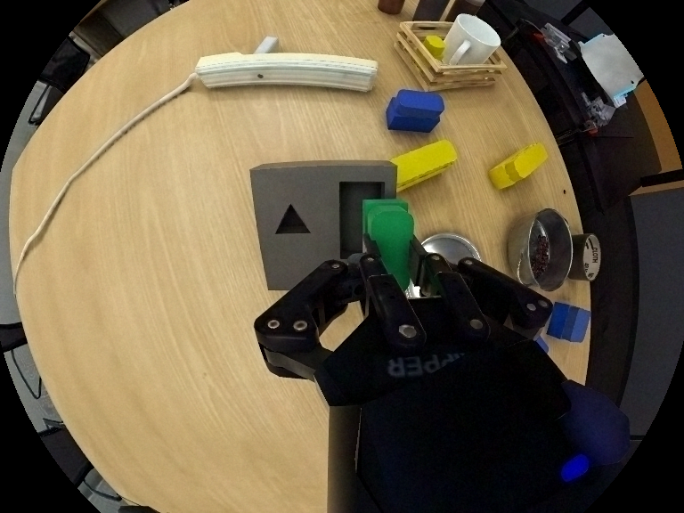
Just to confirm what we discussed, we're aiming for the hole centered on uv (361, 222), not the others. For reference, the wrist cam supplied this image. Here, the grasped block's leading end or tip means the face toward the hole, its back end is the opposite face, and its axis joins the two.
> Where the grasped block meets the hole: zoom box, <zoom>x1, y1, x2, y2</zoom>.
<zoom>330, 170, 480, 320</zoom>
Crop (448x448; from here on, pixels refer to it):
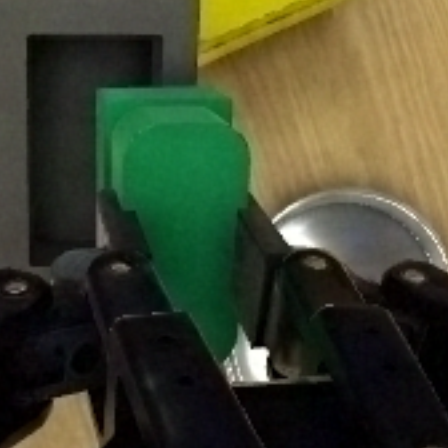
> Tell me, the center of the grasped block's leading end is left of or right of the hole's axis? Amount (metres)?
right, 0.012 m
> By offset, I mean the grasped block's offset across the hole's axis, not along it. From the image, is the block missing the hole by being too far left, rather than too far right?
No
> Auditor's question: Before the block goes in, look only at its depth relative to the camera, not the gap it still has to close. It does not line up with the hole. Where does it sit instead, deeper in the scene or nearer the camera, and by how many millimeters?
Deeper in the scene, 16 mm
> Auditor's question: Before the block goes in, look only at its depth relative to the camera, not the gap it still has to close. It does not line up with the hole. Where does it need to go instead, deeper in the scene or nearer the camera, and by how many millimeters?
Nearer the camera, 16 mm
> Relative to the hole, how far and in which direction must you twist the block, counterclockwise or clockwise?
Twist it 2° clockwise.
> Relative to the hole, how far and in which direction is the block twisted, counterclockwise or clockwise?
It's twisted 2° counterclockwise.
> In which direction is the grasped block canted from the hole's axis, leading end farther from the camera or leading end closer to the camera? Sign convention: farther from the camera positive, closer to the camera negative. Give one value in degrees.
5
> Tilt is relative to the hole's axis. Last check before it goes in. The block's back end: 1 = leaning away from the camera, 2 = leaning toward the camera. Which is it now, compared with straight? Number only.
2
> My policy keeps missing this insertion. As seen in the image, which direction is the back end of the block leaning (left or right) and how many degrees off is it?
Right, 2 degrees
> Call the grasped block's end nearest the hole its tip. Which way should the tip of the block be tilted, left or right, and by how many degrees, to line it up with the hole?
Right, 2 degrees
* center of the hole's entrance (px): (93, 156)
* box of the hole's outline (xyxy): [25, 33, 164, 266]
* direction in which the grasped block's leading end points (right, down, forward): [-0.01, -0.38, 0.93]
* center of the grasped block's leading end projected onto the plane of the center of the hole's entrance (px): (151, 194)
